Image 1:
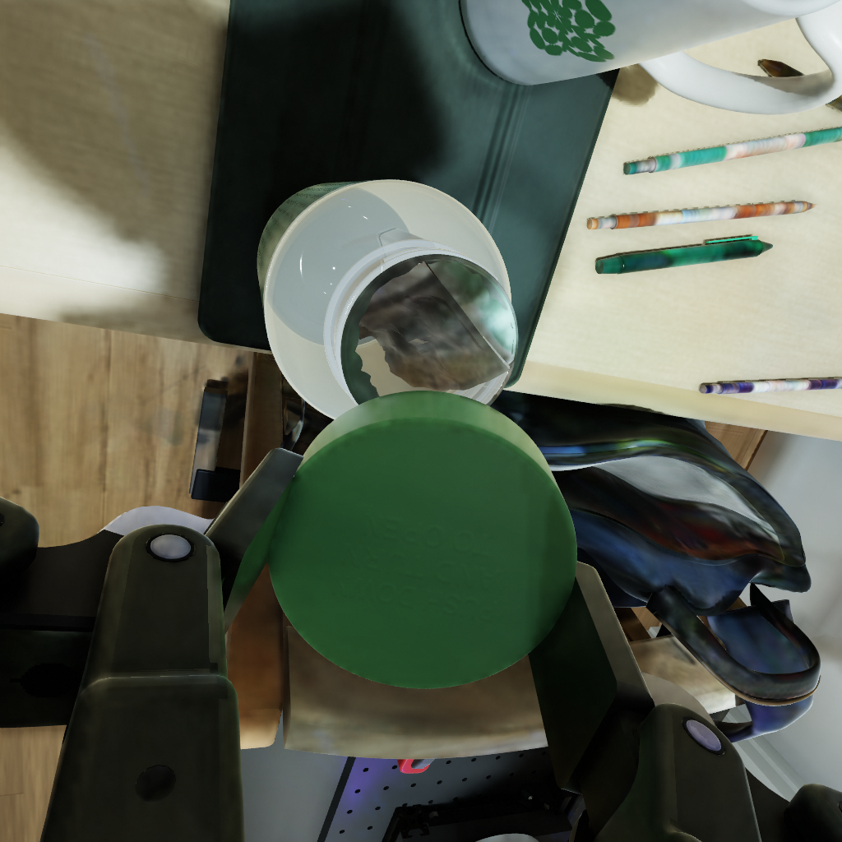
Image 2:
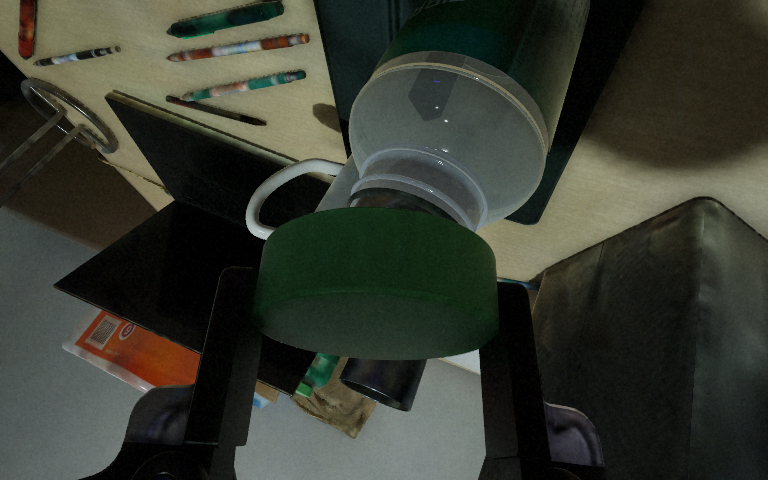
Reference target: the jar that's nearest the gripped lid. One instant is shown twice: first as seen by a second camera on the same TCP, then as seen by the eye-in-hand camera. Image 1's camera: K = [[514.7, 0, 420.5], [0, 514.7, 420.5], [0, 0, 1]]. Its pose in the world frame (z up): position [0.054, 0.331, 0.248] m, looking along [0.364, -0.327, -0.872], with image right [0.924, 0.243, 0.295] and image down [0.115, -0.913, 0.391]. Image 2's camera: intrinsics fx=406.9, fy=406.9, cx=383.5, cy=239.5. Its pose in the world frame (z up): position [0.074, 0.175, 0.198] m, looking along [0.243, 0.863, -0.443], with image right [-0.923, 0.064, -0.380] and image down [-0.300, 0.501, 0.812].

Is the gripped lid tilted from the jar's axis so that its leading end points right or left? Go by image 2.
left
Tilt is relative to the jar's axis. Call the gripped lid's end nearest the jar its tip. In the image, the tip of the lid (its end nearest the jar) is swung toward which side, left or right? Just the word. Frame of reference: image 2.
left
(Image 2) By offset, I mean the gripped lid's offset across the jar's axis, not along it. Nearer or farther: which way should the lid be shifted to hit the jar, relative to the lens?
Farther
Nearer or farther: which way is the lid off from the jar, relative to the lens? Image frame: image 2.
Nearer
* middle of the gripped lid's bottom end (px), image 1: (423, 520)
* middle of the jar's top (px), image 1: (435, 351)
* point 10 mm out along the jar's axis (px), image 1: (448, 362)
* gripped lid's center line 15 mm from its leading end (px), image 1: (421, 557)
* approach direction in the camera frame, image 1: [-0.30, -0.39, 0.87]
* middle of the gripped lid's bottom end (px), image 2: (379, 267)
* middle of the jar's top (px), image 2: (404, 233)
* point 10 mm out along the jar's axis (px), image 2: (394, 255)
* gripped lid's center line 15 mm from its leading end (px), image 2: (375, 321)
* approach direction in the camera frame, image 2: [0.38, -0.81, 0.44]
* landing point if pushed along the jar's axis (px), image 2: (417, 183)
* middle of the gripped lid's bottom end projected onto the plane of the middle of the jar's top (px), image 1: (390, 459)
